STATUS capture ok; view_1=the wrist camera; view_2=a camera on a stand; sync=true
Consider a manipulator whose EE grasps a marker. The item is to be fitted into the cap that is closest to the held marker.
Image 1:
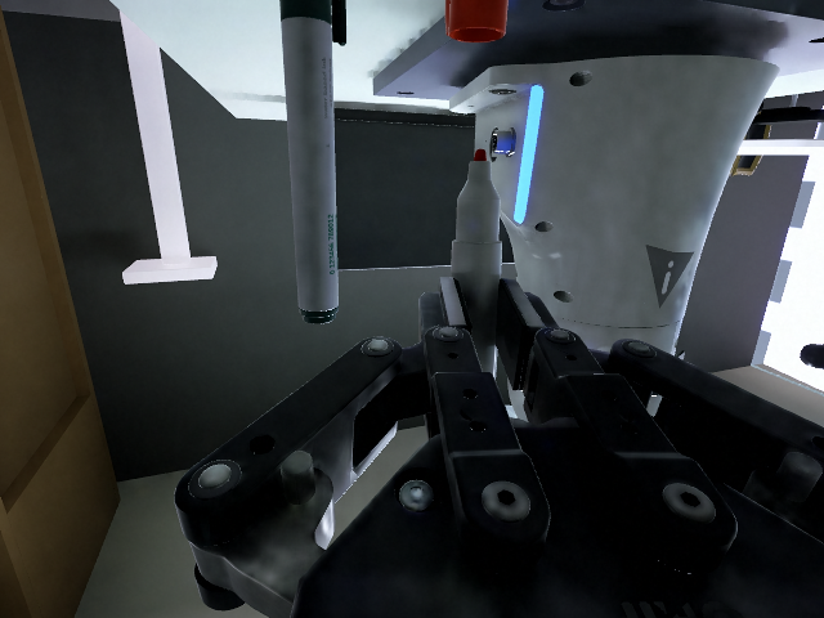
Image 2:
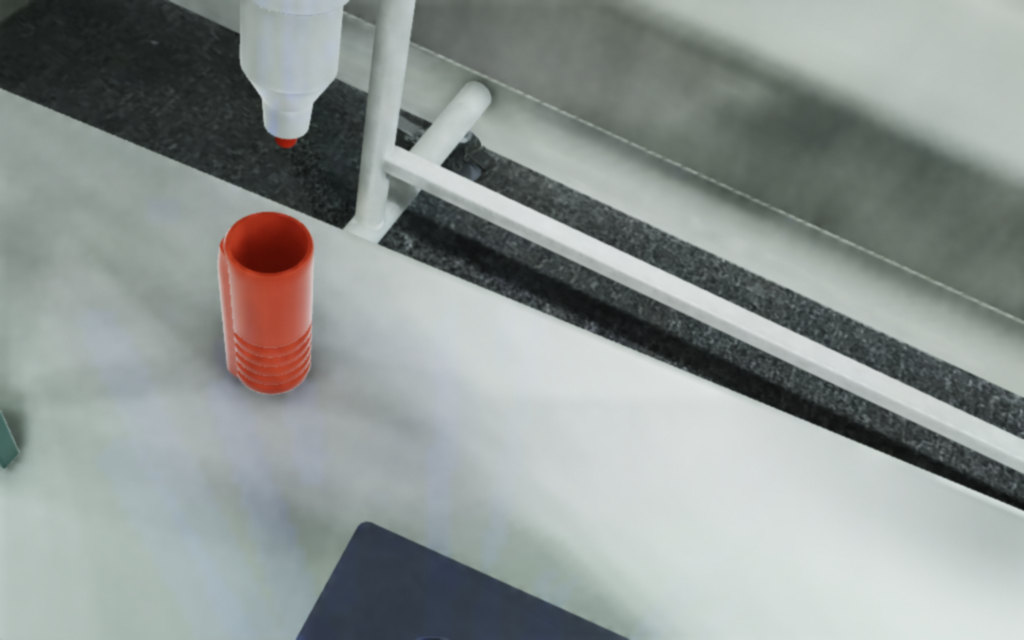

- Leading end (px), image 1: x=480, y=148
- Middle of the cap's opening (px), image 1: x=476, y=34
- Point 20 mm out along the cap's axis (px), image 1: x=472, y=108
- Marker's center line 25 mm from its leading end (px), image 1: x=477, y=226
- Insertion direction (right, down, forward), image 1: [0.01, -0.95, -0.31]
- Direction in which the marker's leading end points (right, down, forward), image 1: [0.01, -0.97, -0.24]
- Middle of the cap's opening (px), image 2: x=269, y=243
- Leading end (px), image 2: x=285, y=144
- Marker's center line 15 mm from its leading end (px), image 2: x=289, y=69
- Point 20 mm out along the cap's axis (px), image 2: x=268, y=170
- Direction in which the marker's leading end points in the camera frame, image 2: [-0.21, 0.64, 0.74]
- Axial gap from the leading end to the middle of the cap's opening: 31.6 mm
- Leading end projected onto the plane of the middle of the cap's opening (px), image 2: x=284, y=265
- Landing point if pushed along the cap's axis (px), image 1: x=487, y=38
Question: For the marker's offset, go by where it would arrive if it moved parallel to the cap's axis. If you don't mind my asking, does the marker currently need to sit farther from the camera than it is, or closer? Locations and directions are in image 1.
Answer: closer
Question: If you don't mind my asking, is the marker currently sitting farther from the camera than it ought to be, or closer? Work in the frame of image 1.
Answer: farther
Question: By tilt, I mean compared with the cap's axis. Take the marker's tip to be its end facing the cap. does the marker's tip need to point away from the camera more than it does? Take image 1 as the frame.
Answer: no
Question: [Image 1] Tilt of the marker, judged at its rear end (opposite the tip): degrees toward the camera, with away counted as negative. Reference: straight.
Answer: 4.2°
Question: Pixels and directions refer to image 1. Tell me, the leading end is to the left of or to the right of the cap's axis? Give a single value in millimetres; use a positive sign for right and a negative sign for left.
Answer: 3.2
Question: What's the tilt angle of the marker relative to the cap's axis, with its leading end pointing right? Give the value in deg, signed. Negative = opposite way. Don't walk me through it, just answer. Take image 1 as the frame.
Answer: -1.0
